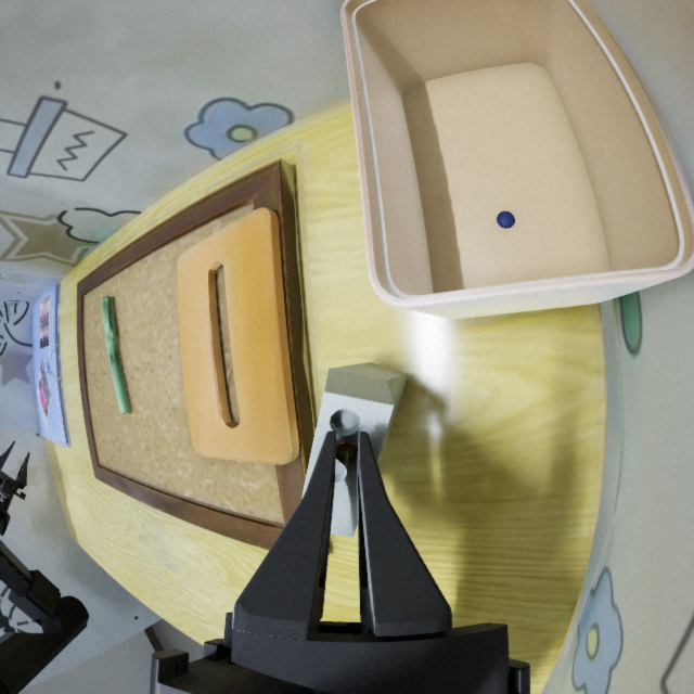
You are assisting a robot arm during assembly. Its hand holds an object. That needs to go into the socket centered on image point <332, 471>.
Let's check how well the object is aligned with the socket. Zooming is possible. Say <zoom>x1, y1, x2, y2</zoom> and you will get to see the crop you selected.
<zoom>250, 370, 380, 500</zoom>
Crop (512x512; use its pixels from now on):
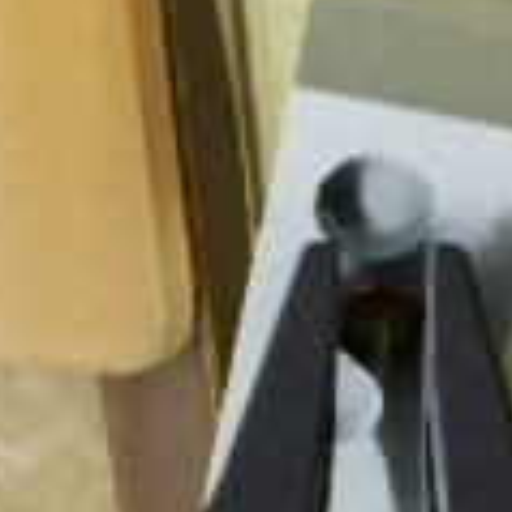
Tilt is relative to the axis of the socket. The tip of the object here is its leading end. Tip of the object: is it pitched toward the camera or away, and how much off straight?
Toward, 9.1°
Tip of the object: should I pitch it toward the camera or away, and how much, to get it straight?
Away, 9.1°
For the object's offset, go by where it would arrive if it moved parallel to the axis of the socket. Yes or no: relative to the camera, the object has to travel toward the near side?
No
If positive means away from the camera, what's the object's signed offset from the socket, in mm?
-14.0 mm
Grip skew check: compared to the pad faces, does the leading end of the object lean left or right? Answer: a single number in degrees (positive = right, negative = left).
-0.2
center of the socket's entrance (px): (326, 401)
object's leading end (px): (382, 313)
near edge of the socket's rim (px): (327, 356)
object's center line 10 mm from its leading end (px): (381, 375)
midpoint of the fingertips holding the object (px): (384, 267)
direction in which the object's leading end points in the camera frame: [0.01, -0.38, 0.92]
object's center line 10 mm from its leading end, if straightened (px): (382, 363)
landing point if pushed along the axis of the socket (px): (382, 298)
